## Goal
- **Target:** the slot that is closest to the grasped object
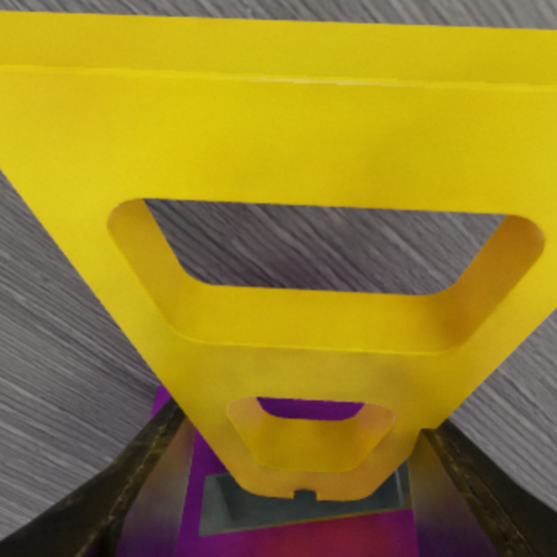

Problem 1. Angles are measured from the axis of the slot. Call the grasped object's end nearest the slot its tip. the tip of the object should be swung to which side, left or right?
right

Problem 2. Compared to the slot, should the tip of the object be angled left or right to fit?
Right.

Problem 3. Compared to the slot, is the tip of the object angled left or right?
Left.

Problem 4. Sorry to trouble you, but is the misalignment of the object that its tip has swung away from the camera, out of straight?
Yes

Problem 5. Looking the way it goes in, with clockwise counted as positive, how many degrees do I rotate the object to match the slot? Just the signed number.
-6

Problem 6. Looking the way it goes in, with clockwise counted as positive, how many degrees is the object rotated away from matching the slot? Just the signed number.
+6

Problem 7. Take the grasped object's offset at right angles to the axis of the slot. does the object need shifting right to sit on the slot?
no

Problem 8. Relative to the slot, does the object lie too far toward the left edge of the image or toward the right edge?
It lies too far toward the right edge.

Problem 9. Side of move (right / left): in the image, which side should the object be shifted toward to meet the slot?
Left
